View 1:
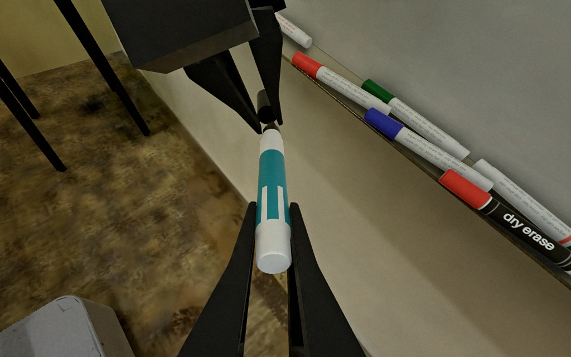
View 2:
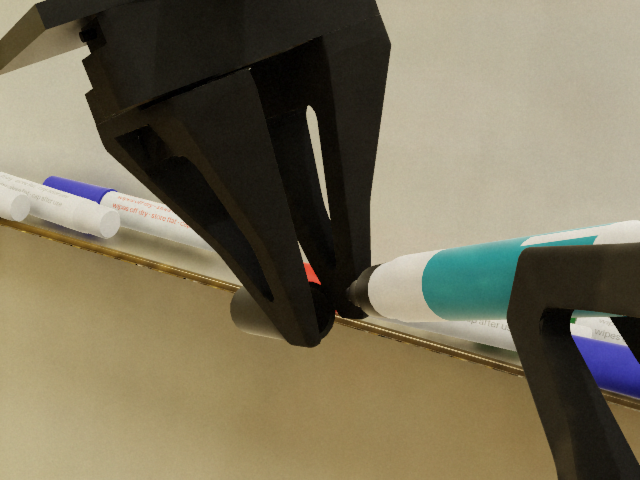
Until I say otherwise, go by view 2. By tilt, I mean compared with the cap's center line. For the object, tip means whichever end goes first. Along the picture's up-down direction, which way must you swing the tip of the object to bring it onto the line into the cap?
Upward
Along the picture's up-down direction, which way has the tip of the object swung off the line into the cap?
Downward
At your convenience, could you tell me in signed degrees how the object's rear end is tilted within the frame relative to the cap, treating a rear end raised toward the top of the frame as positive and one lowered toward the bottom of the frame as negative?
+3°
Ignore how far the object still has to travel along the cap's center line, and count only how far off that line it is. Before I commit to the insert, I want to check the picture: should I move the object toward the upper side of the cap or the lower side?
Move it toward the lower side in the picture.
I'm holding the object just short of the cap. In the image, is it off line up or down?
up
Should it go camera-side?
Yes.
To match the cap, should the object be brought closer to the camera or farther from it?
Closer
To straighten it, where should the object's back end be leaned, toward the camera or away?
It should be leaned away from the camera.
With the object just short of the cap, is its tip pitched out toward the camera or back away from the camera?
Back away from the camera
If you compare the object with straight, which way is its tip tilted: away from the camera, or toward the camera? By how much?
Away from the camera, 5 degrees
